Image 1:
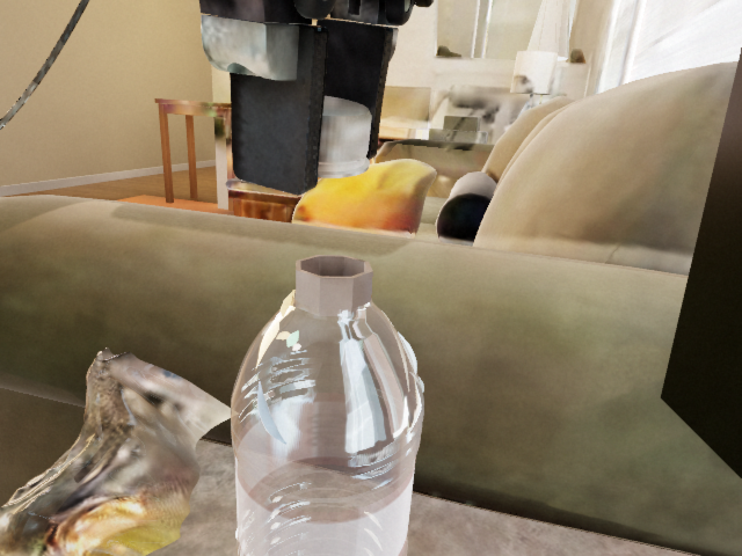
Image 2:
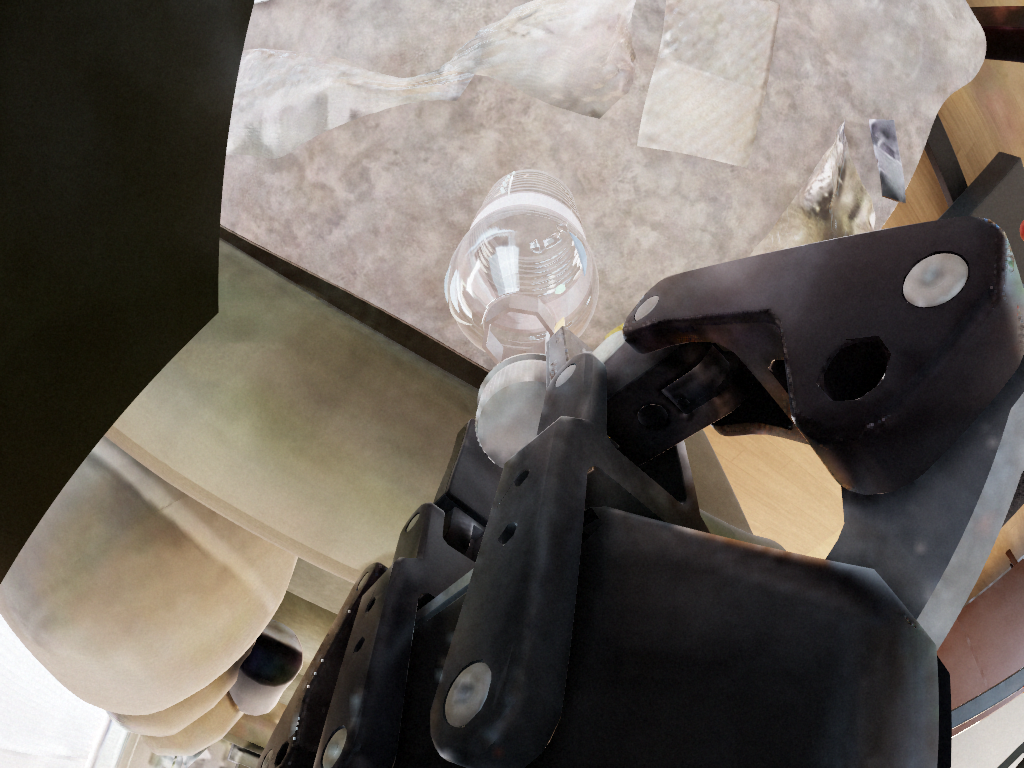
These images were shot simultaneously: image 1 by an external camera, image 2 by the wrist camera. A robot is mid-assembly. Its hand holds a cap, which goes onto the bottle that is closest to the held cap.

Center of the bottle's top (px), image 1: [333, 265]
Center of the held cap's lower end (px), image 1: [316, 160]
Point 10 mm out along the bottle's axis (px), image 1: [335, 233]
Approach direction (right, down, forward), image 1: [-0.06, 0.94, 0.33]
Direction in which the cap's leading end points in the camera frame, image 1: [-0.12, 0.86, 0.50]
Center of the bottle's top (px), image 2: [517, 340]
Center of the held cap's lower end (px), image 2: [532, 405]
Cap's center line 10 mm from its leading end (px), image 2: [531, 421]
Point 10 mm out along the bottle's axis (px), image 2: [516, 356]
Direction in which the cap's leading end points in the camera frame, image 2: [0.05, -0.37, 0.93]
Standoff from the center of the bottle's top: 30.7 mm
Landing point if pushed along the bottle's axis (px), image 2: [534, 350]
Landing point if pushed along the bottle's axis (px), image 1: [313, 262]

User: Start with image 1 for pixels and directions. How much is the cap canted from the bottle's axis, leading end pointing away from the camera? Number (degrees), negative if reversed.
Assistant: 11

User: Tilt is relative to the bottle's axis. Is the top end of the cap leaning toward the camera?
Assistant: Yes

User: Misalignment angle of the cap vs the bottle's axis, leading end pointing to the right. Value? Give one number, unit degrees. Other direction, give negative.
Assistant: -3

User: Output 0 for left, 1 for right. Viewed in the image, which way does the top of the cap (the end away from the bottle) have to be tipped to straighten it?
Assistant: 0

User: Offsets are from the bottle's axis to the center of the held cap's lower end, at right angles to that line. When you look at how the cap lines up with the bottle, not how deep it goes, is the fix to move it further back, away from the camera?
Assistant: No

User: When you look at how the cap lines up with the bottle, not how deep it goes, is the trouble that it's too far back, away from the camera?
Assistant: Yes

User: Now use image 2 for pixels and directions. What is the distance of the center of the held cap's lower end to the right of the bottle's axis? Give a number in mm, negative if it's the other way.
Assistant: 5.6
